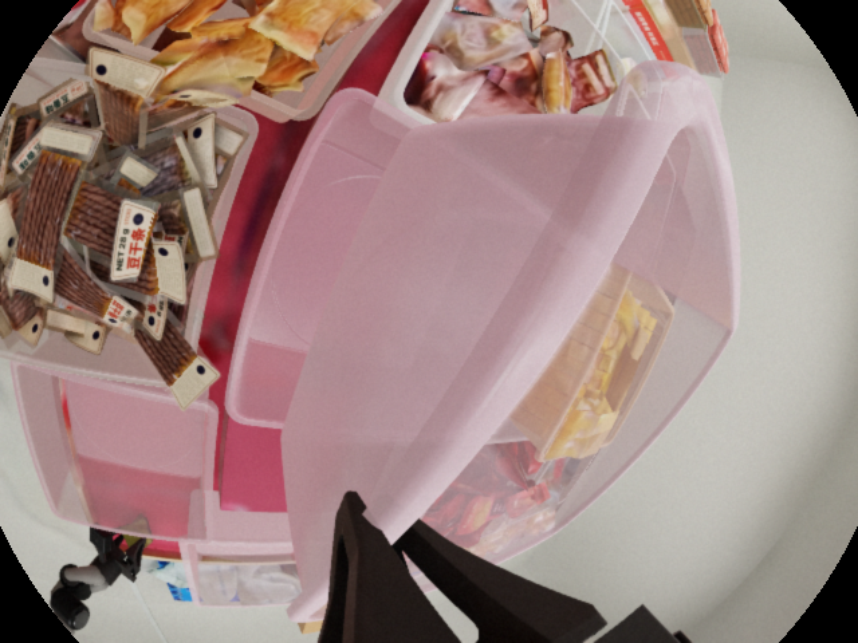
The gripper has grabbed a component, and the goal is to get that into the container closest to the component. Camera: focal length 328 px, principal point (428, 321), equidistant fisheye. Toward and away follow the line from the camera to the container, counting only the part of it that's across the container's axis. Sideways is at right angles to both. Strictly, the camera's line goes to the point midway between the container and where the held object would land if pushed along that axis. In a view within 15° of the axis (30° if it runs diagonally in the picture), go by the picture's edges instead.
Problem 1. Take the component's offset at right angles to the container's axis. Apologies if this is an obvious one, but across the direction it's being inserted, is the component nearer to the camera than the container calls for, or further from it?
further
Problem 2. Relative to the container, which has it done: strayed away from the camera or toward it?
away
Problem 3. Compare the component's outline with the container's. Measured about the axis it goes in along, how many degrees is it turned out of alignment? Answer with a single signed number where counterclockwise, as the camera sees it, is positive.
+2.6 degrees
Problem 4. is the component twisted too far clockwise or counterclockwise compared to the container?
counterclockwise
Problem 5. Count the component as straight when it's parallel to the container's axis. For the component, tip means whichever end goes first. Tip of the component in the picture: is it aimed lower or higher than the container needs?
higher
